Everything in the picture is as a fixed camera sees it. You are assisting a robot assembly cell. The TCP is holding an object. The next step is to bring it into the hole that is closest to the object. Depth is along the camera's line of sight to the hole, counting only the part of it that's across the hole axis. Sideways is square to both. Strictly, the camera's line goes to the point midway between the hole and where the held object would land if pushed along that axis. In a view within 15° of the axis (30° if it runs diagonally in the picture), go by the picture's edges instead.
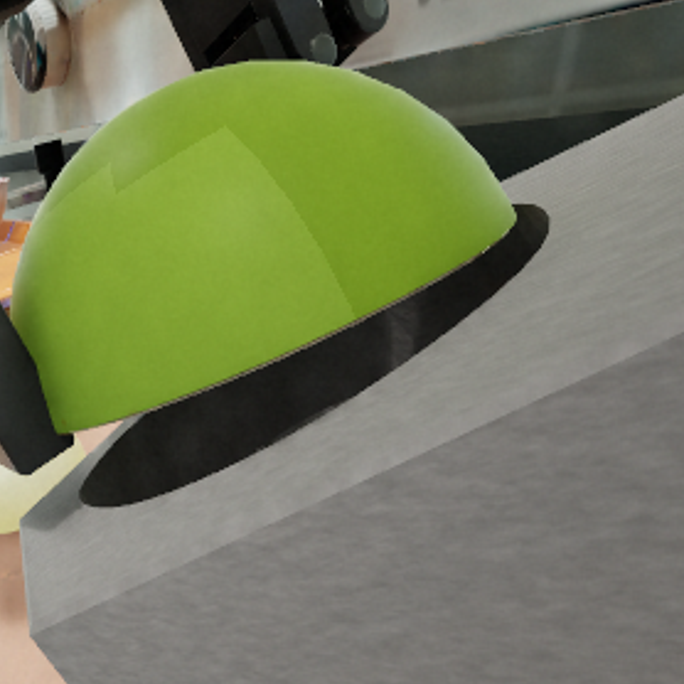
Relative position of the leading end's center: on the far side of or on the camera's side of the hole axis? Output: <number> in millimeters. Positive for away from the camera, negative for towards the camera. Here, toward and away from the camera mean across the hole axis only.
0.1
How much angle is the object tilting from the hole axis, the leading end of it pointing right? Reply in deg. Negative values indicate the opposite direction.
-11
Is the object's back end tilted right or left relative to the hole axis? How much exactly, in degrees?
Right, 11 degrees
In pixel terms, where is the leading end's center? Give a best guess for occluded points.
x=223, y=335
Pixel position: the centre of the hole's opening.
x=256, y=369
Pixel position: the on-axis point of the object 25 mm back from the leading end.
x=135, y=154
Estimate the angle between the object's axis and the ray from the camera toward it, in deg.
82 degrees
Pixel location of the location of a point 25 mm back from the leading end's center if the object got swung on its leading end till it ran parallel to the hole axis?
x=102, y=181
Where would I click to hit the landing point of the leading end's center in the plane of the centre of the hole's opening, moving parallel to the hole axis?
x=251, y=372
